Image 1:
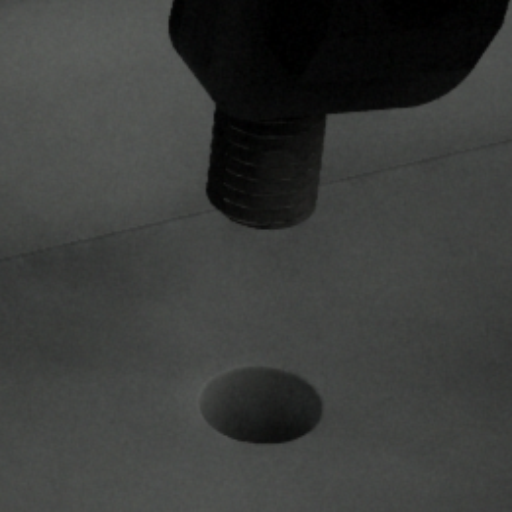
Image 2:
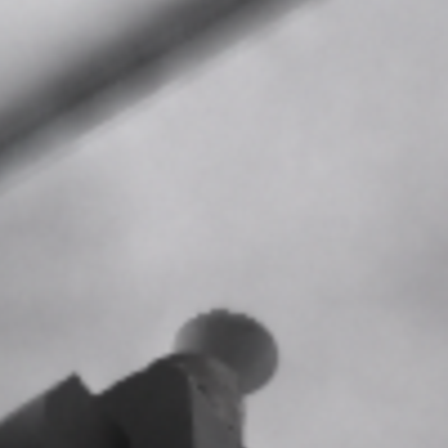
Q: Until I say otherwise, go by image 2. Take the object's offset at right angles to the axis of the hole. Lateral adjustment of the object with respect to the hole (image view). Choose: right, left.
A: Right
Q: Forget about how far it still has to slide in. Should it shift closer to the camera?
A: No
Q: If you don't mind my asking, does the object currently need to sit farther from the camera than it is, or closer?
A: farther
